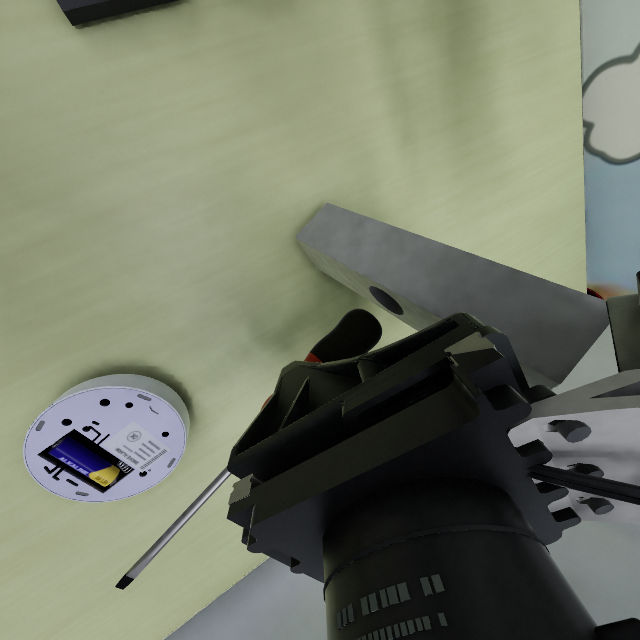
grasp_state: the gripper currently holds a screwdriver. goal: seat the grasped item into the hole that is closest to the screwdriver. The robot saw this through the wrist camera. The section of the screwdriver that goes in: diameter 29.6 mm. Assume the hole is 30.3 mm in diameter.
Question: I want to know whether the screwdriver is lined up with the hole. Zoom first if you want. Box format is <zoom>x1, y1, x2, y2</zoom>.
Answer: <zoom>330, 240, 460, 370</zoom>
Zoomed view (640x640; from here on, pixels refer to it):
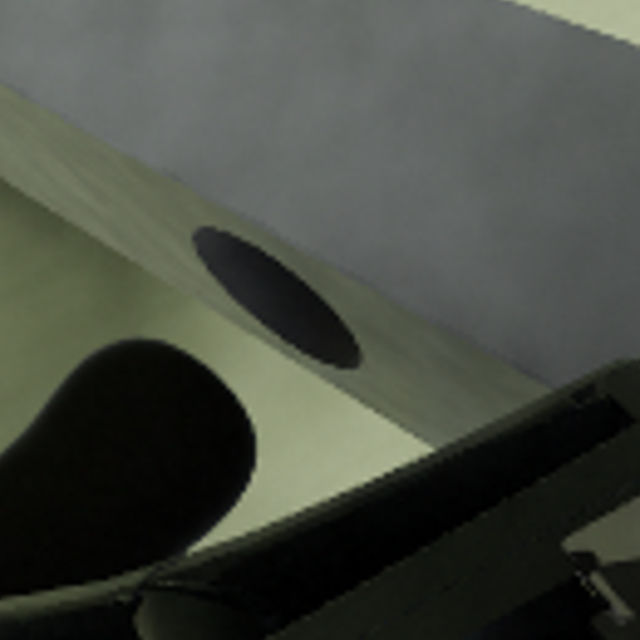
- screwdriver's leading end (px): (202, 384)
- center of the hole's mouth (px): (274, 299)
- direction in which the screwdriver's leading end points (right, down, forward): [0.69, -0.69, 0.23]
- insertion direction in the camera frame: [0.67, -0.74, 0.06]
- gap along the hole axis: 16.3 mm
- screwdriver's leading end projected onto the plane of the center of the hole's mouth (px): (276, 300)
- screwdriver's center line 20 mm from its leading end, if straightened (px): (110, 488)
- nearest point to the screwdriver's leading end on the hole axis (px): (200, 383)

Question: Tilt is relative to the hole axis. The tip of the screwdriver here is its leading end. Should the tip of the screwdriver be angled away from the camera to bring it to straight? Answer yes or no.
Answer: no

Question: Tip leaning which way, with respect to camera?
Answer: Away from the camera.

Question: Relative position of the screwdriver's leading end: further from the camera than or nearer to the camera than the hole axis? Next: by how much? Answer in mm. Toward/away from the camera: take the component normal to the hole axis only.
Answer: Unclear from this view: somewhere between 2.0 mm nearer and 9.0 mm further. I'd look again from closer, or from another side.
